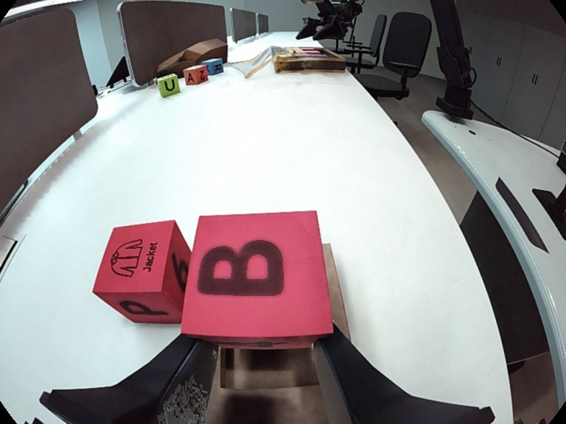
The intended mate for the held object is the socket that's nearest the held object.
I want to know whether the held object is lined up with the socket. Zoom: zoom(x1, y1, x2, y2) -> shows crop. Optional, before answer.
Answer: zoom(170, 204, 390, 424)
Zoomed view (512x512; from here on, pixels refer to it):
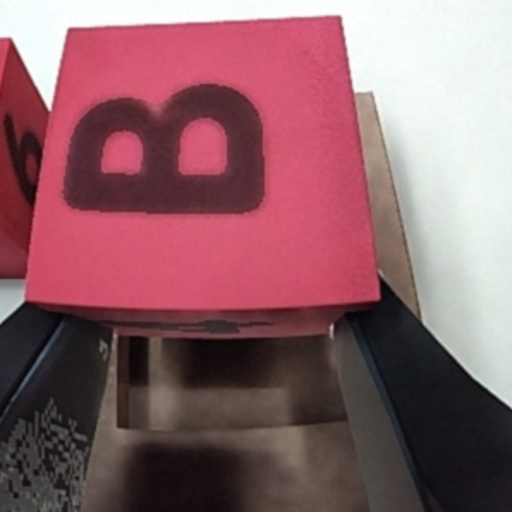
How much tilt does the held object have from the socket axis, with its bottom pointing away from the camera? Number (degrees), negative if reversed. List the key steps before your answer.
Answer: Bottom at (225, 234)
50 mm back along its center line: (196, 147)
If it were straight, that would be at (198, 118)
The difference has a component of 26.5 px closer to the camera
At about 5.31 px/mm, that's 26.5 / 5.31 = 5.0 mm
Its back end leans asin(5.0 / 50) = 6° that way, so its bottom points farther from the camera
=> +6
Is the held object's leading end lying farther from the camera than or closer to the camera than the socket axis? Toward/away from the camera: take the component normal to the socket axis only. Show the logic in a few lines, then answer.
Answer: Bottom at (225, 234), socket at (237, 313)
Gap along the axis ≈ 5.6 mm
Pushed straight in, it lands at (227, 242)
Its miss has a component of 71.7 px farther from the camera
Scale that way ≈ 3.9 px/mm
Offset = 71.7 / 3.9 = 18.4 mm
=> farther
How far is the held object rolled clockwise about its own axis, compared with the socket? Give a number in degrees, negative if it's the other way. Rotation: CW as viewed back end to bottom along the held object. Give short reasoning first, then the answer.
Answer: Across its bottom, its midline runs from (121, 234) to (333, 228)
Matched to the socket, that would run from (120, 237) to (333, 225)
So it's rolled about 2° clockwise
=> +2
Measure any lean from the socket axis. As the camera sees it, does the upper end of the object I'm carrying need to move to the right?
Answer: Yes
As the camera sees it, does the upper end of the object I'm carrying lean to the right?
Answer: No
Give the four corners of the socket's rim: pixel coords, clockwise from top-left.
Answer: (123, 212), (341, 199), (374, 416), (116, 429)
